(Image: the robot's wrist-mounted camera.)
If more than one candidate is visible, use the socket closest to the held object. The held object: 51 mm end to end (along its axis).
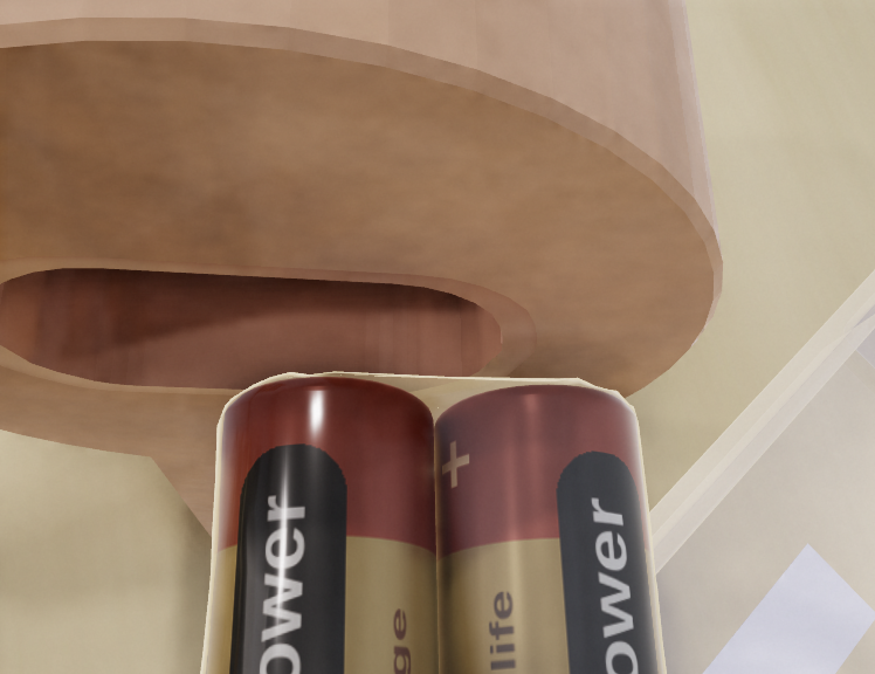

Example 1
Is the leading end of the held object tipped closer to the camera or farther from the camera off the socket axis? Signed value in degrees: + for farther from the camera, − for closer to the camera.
1
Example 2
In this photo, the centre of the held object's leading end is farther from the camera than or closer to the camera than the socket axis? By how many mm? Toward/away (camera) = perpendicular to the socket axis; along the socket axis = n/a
Farther, 4 mm
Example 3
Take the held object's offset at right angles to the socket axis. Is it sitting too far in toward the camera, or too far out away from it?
Too far out away from it
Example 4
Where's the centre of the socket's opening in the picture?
[252, 340]
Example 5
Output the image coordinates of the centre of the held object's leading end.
[435, 396]
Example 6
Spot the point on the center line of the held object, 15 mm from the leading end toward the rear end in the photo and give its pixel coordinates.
[440, 619]
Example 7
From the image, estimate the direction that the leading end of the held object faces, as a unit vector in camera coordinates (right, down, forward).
[-0.03, -0.91, 0.41]
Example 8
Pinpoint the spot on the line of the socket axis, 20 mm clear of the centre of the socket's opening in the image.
[232, 660]
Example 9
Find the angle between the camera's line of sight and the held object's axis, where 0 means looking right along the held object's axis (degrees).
69 deg
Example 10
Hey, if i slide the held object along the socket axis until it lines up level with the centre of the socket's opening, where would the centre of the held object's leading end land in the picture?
[434, 364]
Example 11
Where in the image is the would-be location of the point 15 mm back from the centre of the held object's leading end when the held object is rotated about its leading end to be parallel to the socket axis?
[438, 620]
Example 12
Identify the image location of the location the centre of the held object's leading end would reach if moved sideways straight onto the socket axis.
[250, 374]
